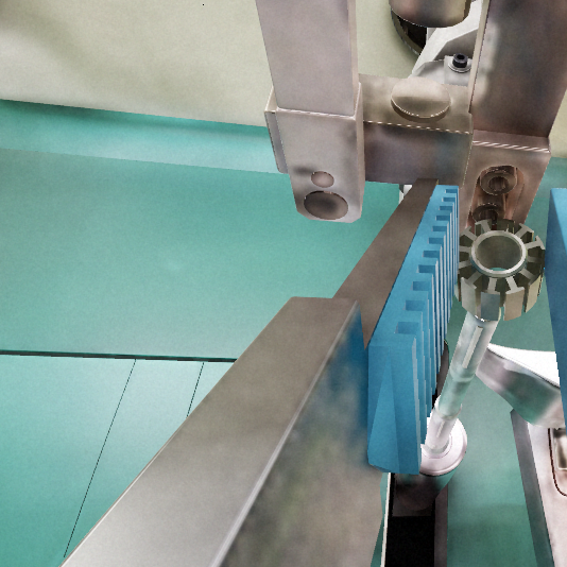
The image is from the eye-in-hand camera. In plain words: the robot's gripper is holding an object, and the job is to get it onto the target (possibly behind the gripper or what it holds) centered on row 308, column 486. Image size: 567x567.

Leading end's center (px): (496, 285)
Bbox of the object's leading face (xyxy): [453, 250, 540, 323]
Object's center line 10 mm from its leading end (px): (498, 255)
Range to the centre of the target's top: 11.0 cm
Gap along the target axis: 11 mm
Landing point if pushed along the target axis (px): (487, 309)
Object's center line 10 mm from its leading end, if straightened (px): (507, 258)
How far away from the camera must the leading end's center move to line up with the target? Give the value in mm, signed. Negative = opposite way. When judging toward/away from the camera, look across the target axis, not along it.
0
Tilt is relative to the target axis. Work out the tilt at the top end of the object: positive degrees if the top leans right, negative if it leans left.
-9.8°
